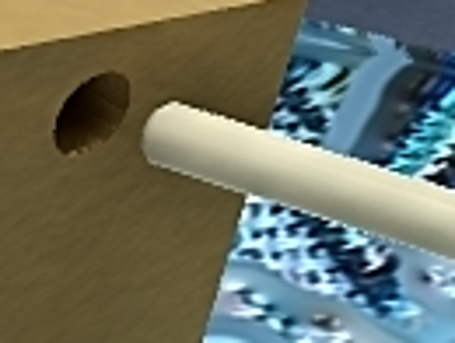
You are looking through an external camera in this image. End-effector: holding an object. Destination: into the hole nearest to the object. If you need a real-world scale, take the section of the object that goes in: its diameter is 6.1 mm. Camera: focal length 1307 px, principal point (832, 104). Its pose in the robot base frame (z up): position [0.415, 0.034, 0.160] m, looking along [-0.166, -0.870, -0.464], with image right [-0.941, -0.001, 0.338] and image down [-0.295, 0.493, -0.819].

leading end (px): (153, 129)
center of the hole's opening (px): (93, 113)
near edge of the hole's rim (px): (66, 99)
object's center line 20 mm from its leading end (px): (364, 196)
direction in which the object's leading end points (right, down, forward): [-0.94, -0.32, -0.08]
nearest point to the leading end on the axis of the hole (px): (120, 128)
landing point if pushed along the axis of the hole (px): (127, 114)
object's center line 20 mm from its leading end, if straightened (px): (332, 229)

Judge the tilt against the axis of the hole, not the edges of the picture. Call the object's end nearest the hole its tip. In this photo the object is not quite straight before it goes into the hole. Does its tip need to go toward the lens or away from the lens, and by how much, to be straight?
Away from the lens, 11°

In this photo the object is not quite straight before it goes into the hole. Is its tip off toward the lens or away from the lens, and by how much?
Toward the lens, 11°

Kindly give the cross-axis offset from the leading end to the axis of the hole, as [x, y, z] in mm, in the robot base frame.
[1.4, 3.8, 1.9]

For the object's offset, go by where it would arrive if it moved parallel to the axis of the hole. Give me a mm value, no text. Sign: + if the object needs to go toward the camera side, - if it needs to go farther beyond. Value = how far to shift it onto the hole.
4

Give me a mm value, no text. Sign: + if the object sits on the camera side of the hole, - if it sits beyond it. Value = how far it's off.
-4

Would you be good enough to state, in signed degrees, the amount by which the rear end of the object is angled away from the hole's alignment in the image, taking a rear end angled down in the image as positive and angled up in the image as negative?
-11°

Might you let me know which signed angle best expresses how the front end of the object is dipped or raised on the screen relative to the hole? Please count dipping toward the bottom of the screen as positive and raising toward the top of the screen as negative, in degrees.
+11°

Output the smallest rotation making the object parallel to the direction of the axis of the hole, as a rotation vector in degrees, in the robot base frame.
[0, -1, -15]
